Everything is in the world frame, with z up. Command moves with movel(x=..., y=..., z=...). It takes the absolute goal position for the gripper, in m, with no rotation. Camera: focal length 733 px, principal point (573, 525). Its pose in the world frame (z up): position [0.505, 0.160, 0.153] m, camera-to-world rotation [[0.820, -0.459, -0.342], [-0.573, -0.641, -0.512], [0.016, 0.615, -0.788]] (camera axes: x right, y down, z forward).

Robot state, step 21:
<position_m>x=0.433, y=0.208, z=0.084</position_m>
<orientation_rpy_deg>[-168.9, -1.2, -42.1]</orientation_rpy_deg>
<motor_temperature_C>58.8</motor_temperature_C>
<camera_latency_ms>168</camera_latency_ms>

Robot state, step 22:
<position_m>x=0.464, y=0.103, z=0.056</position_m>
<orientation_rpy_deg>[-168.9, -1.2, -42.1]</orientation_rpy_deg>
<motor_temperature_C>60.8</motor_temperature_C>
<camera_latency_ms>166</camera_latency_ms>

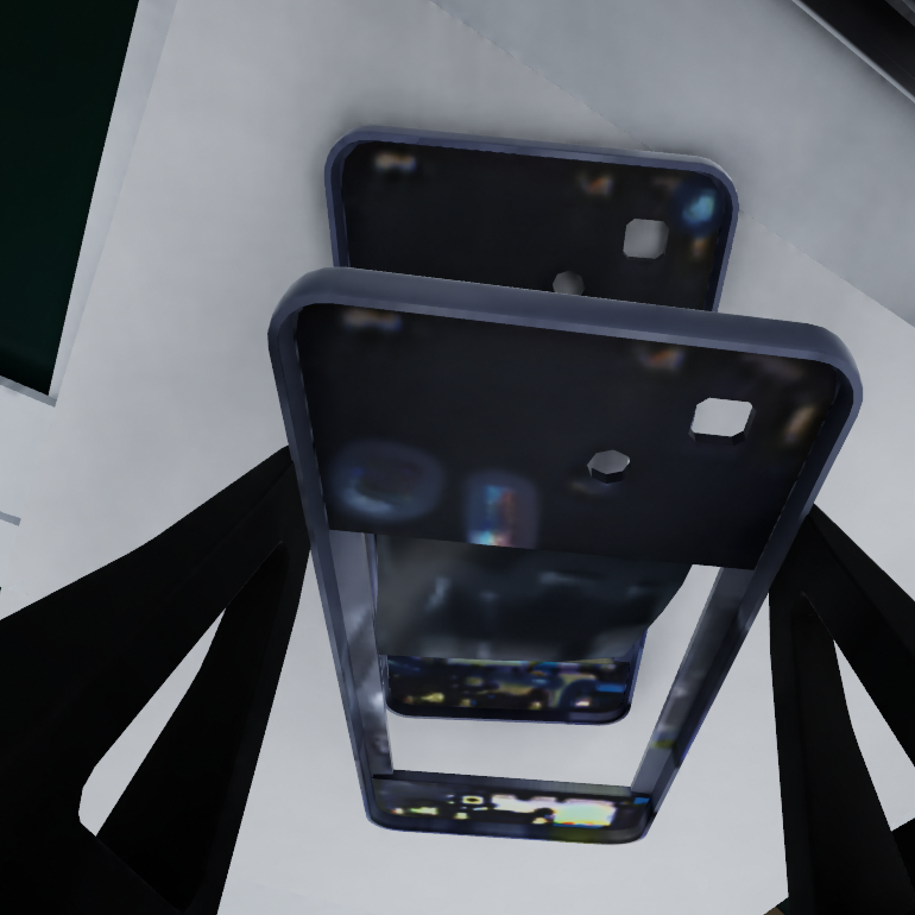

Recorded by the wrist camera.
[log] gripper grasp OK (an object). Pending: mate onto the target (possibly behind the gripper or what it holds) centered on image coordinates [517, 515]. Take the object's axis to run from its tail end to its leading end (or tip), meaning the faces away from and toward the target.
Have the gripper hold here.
movel(x=0.464, y=0.103, z=0.056)
